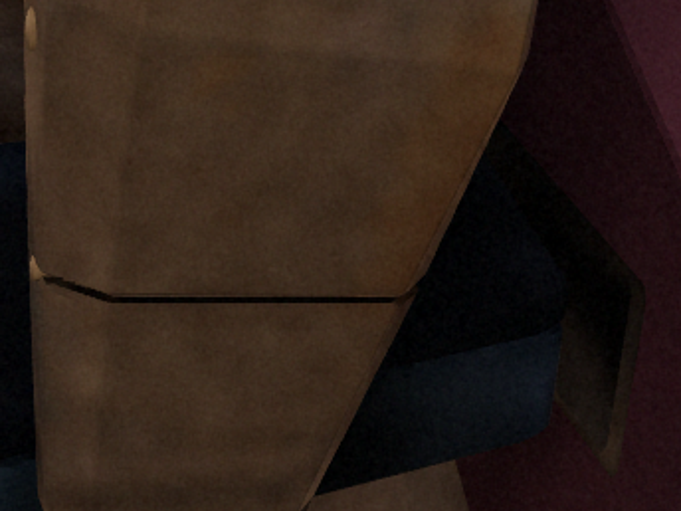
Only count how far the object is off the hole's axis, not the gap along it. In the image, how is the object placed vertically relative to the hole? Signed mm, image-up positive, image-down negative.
+2.5 mm
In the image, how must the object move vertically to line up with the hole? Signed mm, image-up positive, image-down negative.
-2.5 mm
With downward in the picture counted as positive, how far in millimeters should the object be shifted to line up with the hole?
+2.5 mm
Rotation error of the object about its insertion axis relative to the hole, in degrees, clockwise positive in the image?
+2
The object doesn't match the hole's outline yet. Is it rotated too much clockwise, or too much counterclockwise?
It's rotated too much clockwise.
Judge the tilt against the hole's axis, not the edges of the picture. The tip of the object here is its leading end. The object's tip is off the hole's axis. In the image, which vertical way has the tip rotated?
Down
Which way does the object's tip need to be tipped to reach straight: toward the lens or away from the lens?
Away from the lens, by 4°.
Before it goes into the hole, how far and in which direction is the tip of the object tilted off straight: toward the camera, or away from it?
4° toward the camera
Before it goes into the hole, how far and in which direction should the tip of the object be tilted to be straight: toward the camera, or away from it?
4° away from the camera
